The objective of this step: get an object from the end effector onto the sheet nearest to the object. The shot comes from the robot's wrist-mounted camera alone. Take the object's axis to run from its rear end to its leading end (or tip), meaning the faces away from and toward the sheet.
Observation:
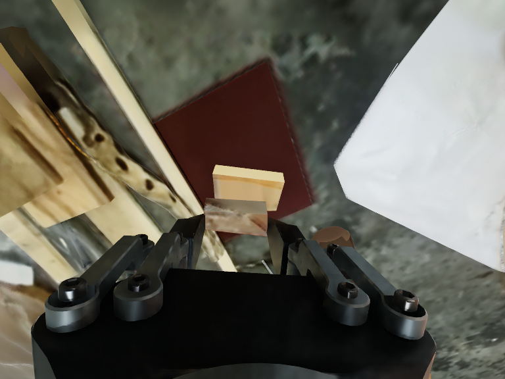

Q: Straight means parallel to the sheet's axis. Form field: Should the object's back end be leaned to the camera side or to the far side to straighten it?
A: The back end should be leaned 5.5° to the camera side.
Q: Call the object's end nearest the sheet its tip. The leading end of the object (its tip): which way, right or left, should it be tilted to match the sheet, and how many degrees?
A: Right, 4.2°
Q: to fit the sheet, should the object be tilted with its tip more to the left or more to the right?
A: right
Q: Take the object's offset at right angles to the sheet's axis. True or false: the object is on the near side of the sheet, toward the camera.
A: False
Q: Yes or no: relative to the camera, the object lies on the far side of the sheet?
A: Yes
